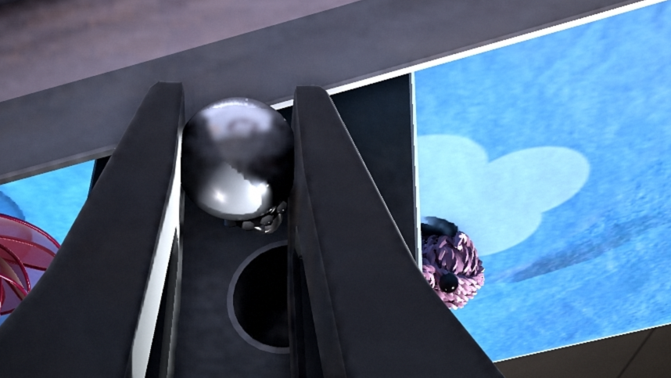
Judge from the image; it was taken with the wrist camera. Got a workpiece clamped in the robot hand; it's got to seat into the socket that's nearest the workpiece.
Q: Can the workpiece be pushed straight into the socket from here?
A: Not yet. Shift the workpiece 2.8 mm closer to the camera. Then slide it straight in.
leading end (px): (266, 231)
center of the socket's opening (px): (287, 294)
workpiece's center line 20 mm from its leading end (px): (229, 138)
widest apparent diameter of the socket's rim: 112 px
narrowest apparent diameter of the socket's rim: 99 px
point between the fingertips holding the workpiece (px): (238, 119)
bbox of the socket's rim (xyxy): [233, 244, 342, 347]
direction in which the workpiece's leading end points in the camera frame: [0.14, 0.60, 0.78]
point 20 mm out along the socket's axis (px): (260, 217)
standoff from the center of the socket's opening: 12.1 mm
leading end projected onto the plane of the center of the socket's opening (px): (282, 276)
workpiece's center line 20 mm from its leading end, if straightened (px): (234, 139)
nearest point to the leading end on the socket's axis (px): (271, 250)
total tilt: 1.5°
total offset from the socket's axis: 2.8 mm
